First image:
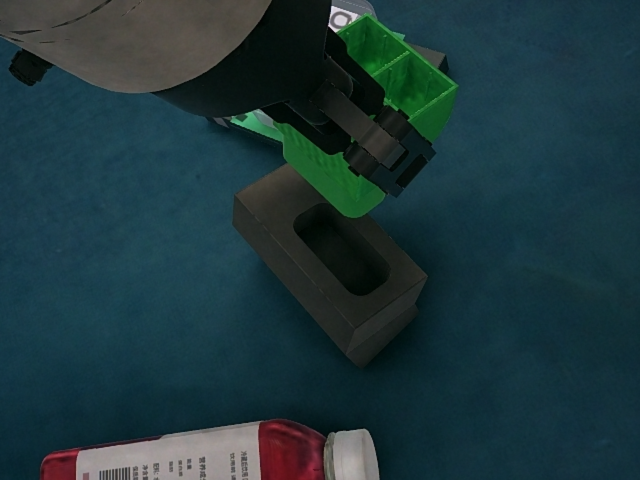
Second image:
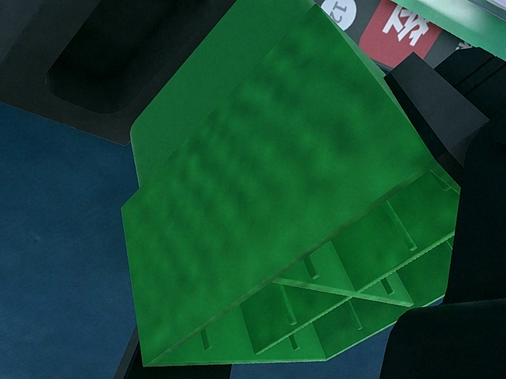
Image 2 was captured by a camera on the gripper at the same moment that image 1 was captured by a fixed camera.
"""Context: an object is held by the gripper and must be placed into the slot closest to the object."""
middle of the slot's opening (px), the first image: (341, 247)
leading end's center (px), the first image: (333, 172)
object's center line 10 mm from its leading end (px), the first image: (334, 161)
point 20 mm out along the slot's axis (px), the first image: (347, 228)
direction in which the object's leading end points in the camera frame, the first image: [-0.03, 0.51, 0.86]
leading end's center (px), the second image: (226, 86)
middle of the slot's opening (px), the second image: (127, 45)
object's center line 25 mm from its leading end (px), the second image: (254, 155)
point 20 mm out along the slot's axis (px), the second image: (138, 88)
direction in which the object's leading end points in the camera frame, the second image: [-0.29, -0.76, 0.58]
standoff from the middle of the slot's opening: 37.1 mm
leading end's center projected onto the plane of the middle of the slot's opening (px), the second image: (193, 3)
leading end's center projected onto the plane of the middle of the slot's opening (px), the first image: (324, 211)

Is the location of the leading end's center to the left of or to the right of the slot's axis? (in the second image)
right

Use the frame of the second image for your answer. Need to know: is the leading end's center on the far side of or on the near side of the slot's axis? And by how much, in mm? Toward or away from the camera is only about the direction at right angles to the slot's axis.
8.2 mm to the near side

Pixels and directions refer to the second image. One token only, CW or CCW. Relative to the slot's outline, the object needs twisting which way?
CW

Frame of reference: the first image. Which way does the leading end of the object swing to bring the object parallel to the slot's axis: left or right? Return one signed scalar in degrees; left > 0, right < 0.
5

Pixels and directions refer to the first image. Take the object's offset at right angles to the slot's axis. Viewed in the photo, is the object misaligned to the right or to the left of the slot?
Left

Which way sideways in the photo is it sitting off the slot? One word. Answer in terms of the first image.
left
